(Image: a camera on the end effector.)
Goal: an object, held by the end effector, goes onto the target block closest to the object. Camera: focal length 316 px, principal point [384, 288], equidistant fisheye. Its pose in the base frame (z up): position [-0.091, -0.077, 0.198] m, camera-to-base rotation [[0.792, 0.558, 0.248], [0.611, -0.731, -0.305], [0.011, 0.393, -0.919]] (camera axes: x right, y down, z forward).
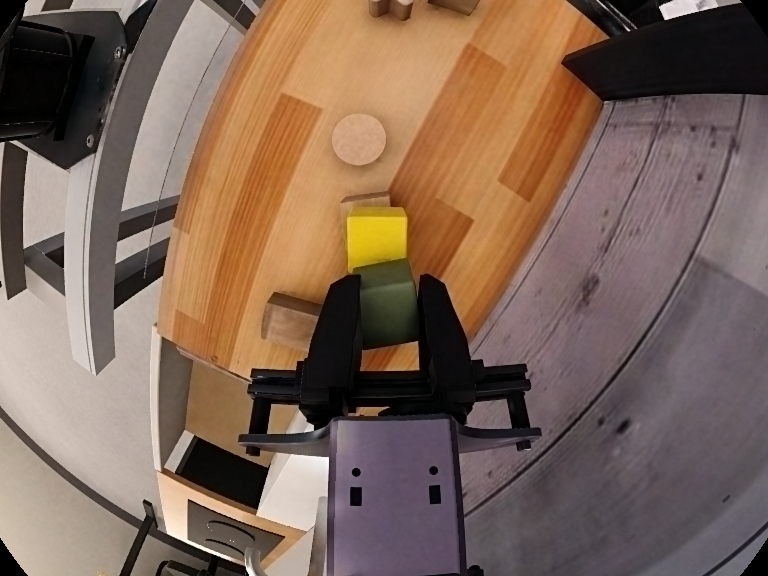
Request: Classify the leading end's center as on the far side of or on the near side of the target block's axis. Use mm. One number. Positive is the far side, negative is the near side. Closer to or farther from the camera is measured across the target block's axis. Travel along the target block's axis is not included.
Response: 20.1

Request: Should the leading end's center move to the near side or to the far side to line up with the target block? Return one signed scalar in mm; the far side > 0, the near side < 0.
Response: -20.1

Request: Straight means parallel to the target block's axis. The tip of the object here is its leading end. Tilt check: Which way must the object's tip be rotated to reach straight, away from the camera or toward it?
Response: The tip must be rotated 2.3° away from the camera.

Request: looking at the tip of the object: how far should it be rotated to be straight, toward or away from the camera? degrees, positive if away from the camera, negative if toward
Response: +2.3°

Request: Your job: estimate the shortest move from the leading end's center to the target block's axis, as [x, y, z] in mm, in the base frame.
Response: [-15.5, 13.4, 0.0]

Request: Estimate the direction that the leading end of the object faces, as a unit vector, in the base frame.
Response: [-0.03, 0.03, -1.00]

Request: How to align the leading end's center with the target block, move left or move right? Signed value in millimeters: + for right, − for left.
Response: -3.9

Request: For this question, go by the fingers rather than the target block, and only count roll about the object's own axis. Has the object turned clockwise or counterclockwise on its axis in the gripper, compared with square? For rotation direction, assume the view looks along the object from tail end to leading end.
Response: counterclockwise

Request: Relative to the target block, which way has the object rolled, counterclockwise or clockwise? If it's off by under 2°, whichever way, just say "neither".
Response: counterclockwise

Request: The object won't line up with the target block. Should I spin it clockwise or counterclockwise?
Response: Spin it 11.1° clockwise.

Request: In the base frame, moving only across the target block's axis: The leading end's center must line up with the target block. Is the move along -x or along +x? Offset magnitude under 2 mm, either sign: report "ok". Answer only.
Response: -x

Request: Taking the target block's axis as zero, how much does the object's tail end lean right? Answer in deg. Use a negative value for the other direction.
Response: 0.1

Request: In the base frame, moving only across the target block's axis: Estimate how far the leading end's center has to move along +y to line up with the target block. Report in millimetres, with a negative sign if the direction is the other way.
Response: 13.4

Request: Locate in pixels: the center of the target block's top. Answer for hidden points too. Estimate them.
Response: [377, 246]

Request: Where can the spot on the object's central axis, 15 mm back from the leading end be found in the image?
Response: [386, 304]

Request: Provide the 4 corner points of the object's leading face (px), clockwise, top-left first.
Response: [351, 266], [408, 256], [417, 309], [364, 318]

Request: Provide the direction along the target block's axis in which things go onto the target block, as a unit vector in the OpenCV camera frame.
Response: [-0.01, -0.39, 0.92]

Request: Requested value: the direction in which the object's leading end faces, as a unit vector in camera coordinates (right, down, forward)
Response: [-0.01, -0.43, 0.90]

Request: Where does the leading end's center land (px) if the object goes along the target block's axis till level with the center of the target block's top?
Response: [385, 286]

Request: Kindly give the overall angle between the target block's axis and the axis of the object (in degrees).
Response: 2.3
